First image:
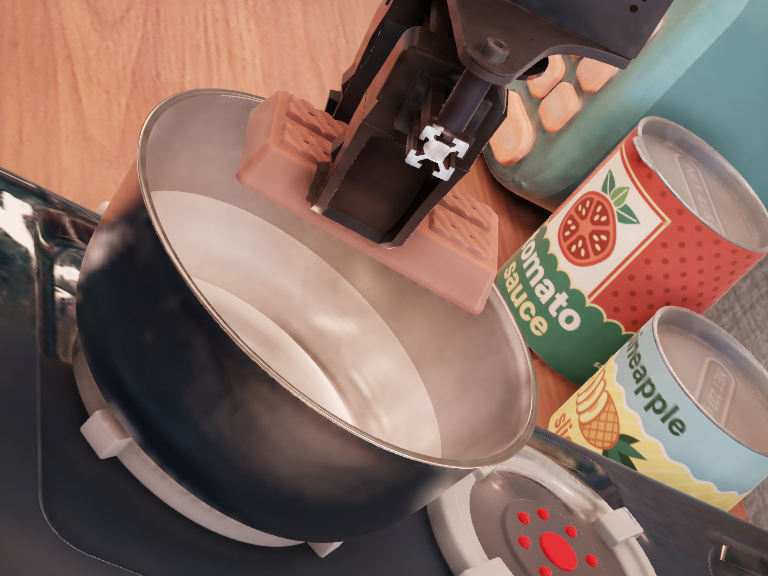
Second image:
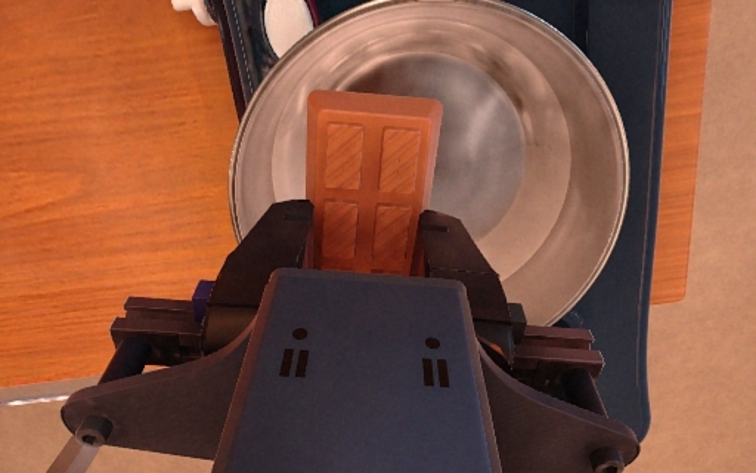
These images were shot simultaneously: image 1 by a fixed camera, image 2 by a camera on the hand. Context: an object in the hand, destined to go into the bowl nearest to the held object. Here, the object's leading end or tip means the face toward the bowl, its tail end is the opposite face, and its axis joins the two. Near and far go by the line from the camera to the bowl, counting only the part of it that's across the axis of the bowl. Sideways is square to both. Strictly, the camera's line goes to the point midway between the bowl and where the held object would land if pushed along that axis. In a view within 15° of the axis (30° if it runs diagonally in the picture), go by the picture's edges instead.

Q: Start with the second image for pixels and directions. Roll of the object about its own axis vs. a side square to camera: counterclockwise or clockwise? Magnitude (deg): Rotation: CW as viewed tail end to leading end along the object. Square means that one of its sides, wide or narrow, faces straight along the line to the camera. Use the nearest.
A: 1° clockwise
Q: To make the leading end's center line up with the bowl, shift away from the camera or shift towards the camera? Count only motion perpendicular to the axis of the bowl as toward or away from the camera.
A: away
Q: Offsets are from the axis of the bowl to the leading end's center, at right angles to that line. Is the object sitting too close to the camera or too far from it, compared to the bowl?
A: Too close
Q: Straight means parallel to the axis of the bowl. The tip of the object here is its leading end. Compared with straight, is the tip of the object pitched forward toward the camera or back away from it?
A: The tip is pitched forward toward the camera.
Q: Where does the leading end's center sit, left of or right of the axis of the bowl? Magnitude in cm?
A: 1.78 cm left
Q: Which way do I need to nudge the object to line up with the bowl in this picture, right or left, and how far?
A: Right, 17.8 mm
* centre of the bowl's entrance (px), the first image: (347, 269)
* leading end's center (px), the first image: (363, 212)
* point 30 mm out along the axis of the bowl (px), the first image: (425, 183)
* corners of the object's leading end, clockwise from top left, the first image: (250, 109), (481, 242), (479, 318), (233, 180)
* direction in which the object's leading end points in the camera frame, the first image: [-0.53, 0.69, 0.49]
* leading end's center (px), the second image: (366, 212)
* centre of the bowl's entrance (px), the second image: (427, 207)
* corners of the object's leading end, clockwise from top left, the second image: (308, 87), (443, 99), (413, 311), (303, 304)
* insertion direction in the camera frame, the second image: [0.00, -0.40, 0.92]
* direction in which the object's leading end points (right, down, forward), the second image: [0.01, -0.48, 0.88]
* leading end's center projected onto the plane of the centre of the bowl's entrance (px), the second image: (367, 205)
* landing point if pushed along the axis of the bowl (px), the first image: (349, 228)
